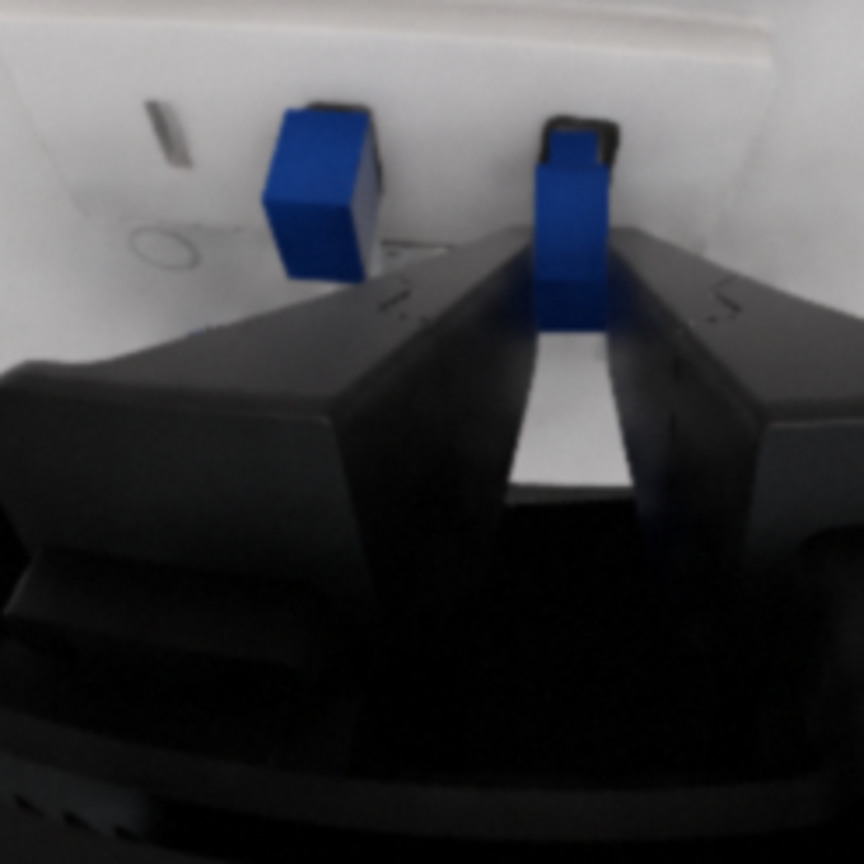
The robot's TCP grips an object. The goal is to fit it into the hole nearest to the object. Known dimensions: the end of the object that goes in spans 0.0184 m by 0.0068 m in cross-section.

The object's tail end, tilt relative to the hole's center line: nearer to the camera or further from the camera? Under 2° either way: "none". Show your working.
If it were straight, the object would be seen about 53° from end-on
It's seen about 37° from end-on
Its tail end leans 53 - 37 = 16° nearer to the camera, so its leading end points further from the camera
Answer: nearer
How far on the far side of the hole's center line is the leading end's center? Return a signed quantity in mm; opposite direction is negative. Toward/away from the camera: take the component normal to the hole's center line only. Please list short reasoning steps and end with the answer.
Leading end at (574, 181), hole at (576, 167)
Gap along the axis ≈ 2.6 mm
Pushed straight in, it lands at (574, 168)
Its miss has a component of 0.7 px further from the camera
Scale that way ≈ 4.04 px/mm
Offset = 0.7 / 4.04 = 0.2 mm
Answer: 0.2
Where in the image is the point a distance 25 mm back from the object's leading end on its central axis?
(571, 299)
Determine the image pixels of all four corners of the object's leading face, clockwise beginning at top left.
(550, 131), (597, 131), (596, 228), (553, 228)
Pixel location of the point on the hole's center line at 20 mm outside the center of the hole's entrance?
(575, 281)
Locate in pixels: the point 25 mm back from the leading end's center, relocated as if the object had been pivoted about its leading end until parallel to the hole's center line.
(573, 330)
